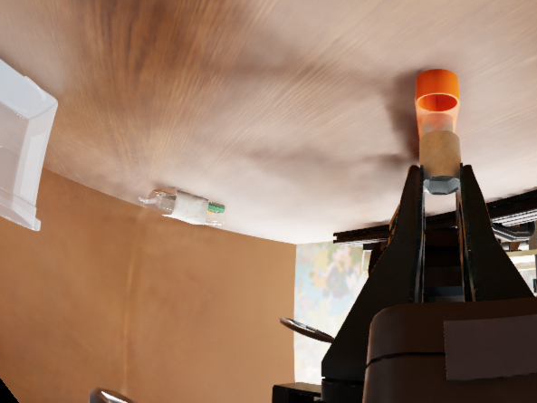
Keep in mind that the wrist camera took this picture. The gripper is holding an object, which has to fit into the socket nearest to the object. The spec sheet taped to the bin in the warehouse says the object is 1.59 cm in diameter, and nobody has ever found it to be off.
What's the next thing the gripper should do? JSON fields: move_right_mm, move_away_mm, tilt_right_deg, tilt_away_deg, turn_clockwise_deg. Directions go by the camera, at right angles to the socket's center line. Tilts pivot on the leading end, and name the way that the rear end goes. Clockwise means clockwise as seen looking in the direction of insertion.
{"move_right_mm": -0.5, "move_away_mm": -0.3, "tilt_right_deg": -1, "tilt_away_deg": 14, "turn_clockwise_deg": 0}
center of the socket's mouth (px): x=437, y=103
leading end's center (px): x=439, y=140
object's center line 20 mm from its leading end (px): x=441, y=184
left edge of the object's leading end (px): x=419, y=141
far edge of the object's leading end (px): x=439, y=152
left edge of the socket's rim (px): x=418, y=103
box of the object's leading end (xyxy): [419, 128, 459, 152]
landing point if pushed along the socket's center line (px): x=438, y=103
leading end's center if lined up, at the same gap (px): x=438, y=140
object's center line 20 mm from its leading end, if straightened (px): x=440, y=189
